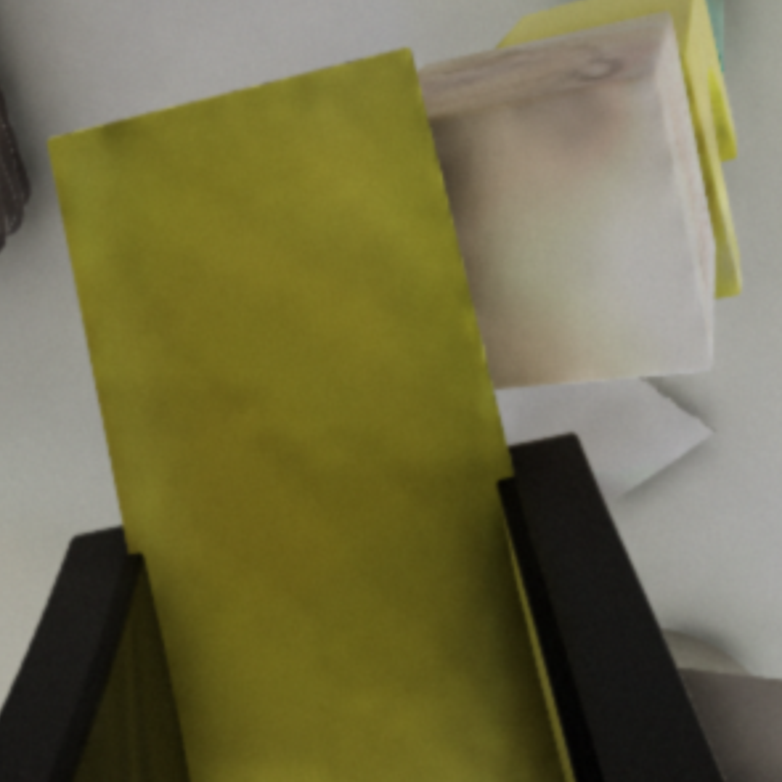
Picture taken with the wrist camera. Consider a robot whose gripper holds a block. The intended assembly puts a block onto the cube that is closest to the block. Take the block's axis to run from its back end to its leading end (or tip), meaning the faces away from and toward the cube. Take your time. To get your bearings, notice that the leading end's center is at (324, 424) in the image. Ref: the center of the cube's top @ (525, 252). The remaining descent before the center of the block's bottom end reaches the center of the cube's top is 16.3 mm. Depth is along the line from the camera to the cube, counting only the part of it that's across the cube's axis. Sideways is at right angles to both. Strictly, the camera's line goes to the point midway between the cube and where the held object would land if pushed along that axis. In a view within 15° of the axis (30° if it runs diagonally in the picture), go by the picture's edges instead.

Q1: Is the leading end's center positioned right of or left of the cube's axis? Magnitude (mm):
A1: Left, 8.5 mm
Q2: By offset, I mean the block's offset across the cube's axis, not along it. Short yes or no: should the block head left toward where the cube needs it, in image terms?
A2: No
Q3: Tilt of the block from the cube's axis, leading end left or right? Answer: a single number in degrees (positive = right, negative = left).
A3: -16
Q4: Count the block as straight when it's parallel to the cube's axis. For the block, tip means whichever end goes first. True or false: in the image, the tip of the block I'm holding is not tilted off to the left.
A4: False
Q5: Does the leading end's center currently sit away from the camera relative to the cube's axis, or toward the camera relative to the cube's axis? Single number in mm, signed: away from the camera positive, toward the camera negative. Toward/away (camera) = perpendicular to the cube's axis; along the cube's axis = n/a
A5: 15.8
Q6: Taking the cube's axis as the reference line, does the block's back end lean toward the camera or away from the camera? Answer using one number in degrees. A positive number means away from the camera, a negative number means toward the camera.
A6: -11
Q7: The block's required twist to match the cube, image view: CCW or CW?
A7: CCW
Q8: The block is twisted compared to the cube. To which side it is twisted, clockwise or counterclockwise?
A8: Clockwise
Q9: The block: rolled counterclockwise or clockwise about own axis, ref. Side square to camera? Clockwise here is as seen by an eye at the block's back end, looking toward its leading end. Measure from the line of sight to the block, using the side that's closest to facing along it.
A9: Counterclockwise
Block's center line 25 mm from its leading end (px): (317, 624)
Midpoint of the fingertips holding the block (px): (351, 573)
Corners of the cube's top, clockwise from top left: (338, 135), (656, 68), (719, 374), (419, 402)
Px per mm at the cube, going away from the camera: 9.8
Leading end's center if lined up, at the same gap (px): (490, 335)
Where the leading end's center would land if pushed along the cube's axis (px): (379, 337)
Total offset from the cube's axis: 18.0 mm
